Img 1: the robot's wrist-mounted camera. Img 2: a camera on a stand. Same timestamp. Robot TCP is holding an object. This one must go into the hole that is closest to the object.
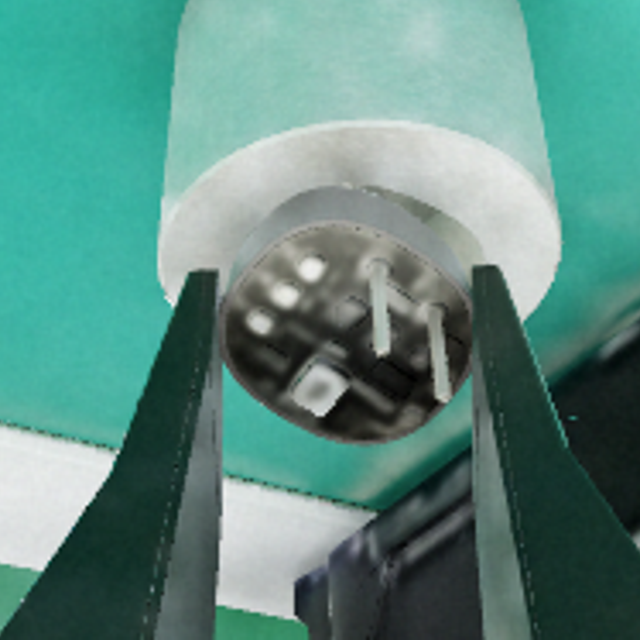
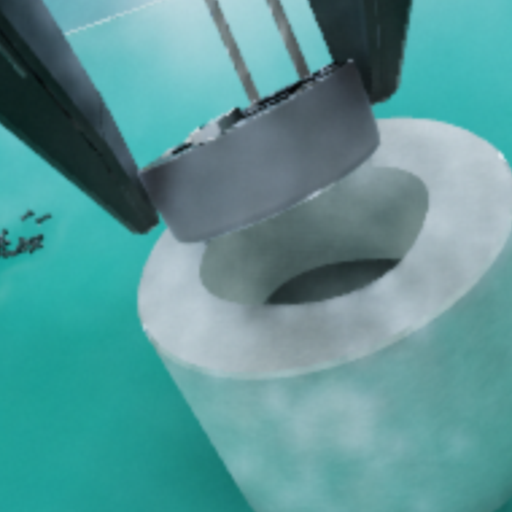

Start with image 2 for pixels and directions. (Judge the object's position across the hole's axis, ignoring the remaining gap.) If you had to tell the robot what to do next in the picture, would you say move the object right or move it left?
I'd say move it right.

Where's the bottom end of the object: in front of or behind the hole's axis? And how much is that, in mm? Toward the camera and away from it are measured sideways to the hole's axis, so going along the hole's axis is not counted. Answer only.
2 mm behind

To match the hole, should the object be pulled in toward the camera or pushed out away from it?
Pulled in

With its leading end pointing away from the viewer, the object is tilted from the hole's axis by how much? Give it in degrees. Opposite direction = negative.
-23

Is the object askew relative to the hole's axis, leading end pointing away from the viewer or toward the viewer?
Toward

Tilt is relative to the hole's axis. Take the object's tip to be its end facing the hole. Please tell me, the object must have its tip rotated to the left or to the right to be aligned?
To the left.

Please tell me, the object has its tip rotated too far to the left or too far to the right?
Too far to the right.
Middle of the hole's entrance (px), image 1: (362,265)
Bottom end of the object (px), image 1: (349,287)
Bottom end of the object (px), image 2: (277,196)
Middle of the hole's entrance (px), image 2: (308,232)
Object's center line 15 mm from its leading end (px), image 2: (223,79)
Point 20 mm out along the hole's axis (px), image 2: (253,88)
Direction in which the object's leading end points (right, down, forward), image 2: [0.46, 0.84, 0.30]
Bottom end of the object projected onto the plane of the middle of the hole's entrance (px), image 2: (290,228)
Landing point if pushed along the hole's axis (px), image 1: (348,252)
